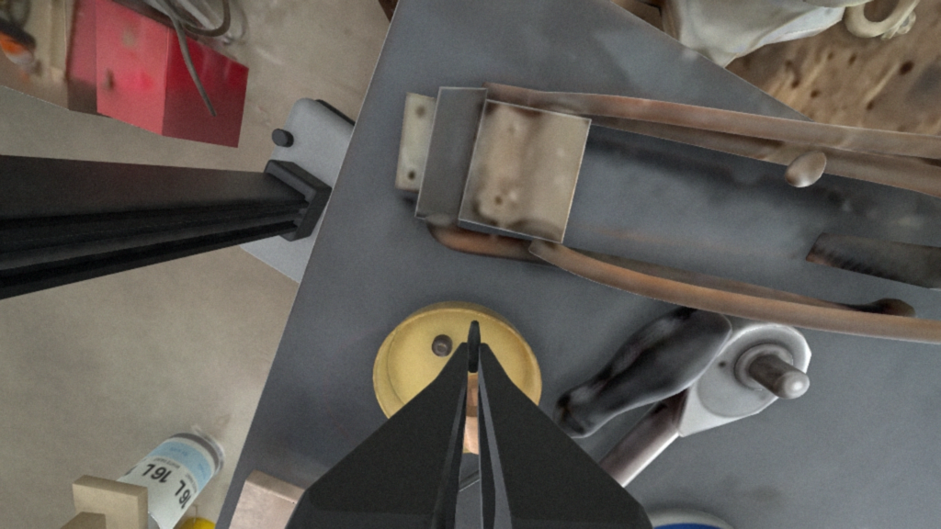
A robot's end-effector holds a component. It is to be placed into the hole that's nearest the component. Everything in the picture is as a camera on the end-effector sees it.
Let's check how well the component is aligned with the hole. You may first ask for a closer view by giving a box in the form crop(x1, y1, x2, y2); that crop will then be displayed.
crop(420, 310, 540, 430)
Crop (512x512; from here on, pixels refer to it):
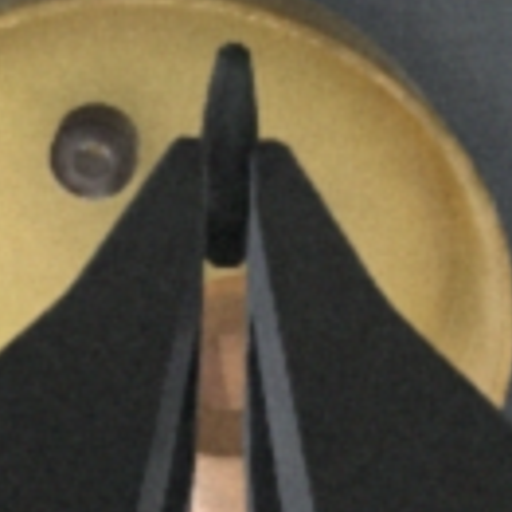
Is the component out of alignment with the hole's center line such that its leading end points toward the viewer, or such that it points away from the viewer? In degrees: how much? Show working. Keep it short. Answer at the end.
If it were straight, the component would be seen about 41° from end-on
It's seen about 42° from end-on
Its tail end leans 42 - 41 = 1° away from the viewer, so its leading end points toward the viewer
So: toward, 1°
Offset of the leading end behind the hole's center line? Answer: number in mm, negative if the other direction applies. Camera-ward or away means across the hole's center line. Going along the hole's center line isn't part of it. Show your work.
Leading end at (225, 250), hole at (233, 370)
Gap along the axis ≈ 13.1 mm
Pushed straight in, it lands at (240, 342)
Its miss has a component of 25.4 px away from the viewer
Scale that way ≈ 8.89 px/mm
Offset = 25.4 / 8.89 = 2.9 mm
So: 2.9
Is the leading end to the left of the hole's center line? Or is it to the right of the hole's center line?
right
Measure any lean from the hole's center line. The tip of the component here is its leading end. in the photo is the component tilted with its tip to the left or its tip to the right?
left
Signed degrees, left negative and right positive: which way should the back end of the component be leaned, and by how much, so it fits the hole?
-8°
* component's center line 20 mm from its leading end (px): (231, 85)
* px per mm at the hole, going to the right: 10.2
